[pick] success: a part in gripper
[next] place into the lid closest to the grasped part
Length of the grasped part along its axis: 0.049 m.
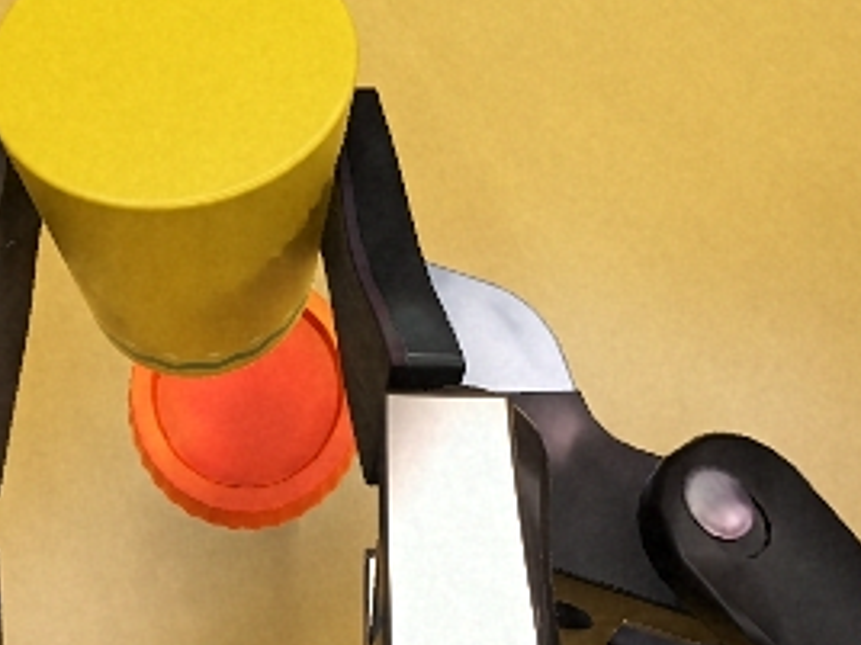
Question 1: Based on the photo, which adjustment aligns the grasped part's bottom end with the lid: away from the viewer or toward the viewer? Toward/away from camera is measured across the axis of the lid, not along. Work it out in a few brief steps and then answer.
Leading end at (200, 261), lid at (247, 378)
Gap along the axis ≈ 61.5 mm
Pushed straight in, it lands at (213, 415)
Its miss has a component of 34.7 px toward the viewer
Scale that way ≈ 5.21 px/mm
Offset = 34.7 / 5.21 = 6.7 mm
=> away
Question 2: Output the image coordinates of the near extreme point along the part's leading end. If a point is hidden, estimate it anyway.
(203, 380)
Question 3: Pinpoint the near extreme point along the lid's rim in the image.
(254, 486)
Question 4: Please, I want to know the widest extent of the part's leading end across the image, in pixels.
233
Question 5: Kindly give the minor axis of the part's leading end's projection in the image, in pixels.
212
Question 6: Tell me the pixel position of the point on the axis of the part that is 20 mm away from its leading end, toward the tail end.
(191, 187)
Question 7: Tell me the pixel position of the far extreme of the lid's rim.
(241, 286)
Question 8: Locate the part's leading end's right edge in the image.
(314, 252)
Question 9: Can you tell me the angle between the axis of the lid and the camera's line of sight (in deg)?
21
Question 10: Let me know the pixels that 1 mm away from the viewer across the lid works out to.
5.1
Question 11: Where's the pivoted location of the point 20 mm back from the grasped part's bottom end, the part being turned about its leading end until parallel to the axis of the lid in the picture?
(194, 187)
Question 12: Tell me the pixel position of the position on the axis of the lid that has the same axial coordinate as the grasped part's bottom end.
(245, 218)
